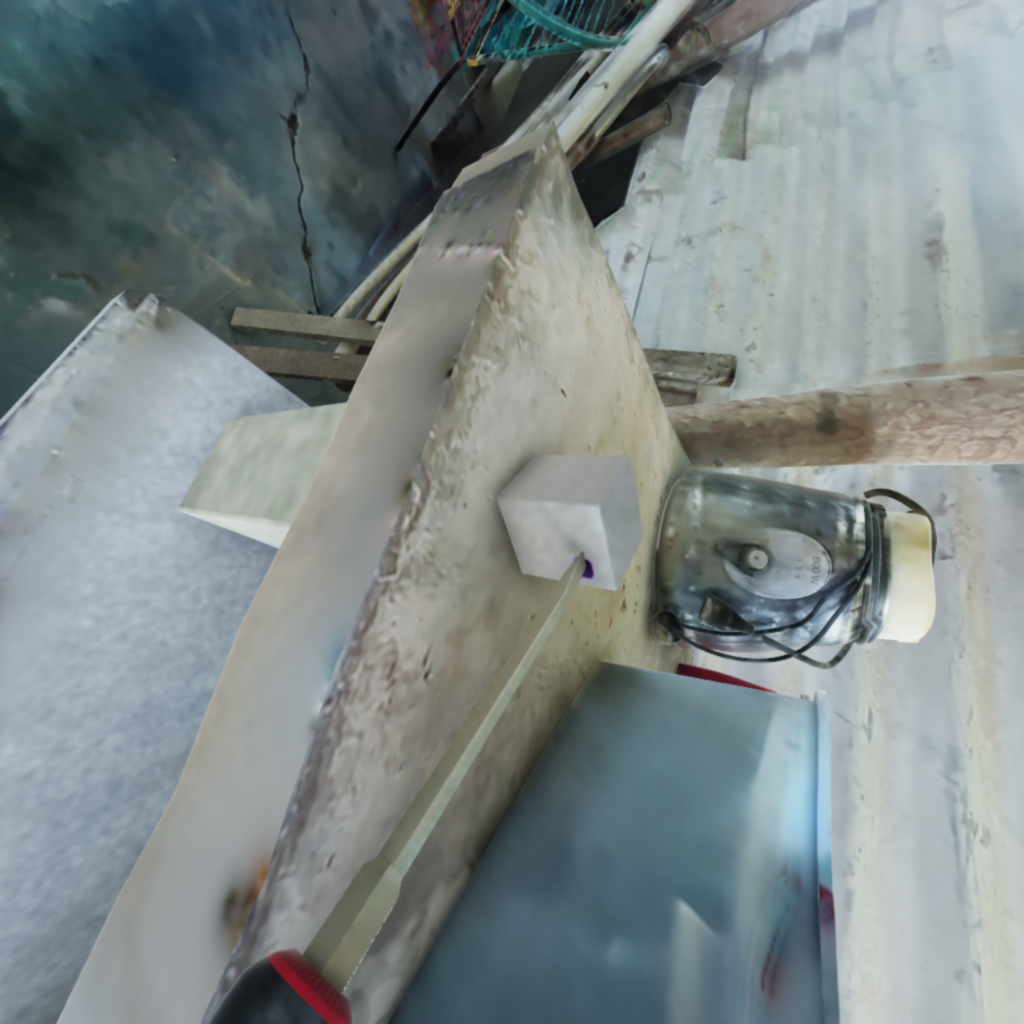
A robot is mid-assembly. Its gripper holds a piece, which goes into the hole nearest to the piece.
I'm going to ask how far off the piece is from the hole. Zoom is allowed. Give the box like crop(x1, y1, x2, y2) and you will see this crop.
crop(540, 520, 640, 620)
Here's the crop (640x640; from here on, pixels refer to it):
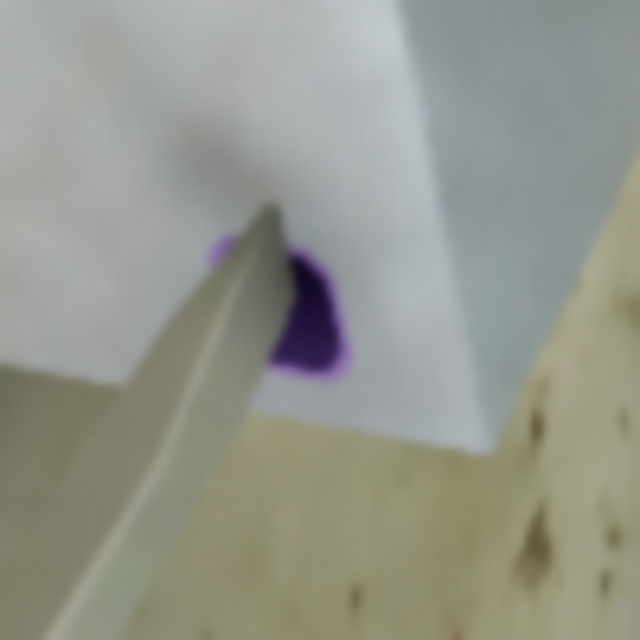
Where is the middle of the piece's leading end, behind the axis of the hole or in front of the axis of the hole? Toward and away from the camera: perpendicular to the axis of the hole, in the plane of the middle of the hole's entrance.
in front
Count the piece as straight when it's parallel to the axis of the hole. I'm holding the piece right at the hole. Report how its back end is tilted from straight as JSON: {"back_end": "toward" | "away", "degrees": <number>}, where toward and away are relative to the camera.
{"back_end": "toward", "degrees": 5}
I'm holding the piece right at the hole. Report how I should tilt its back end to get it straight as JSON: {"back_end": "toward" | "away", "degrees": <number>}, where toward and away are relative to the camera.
{"back_end": "away", "degrees": 5}
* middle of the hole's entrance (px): (279, 309)
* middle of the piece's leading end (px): (281, 251)
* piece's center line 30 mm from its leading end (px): (93, 552)
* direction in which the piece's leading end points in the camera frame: [0.48, -0.51, 0.71]
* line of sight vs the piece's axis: 44°
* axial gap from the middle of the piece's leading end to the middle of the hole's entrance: 2 mm
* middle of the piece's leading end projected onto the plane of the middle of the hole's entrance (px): (291, 235)
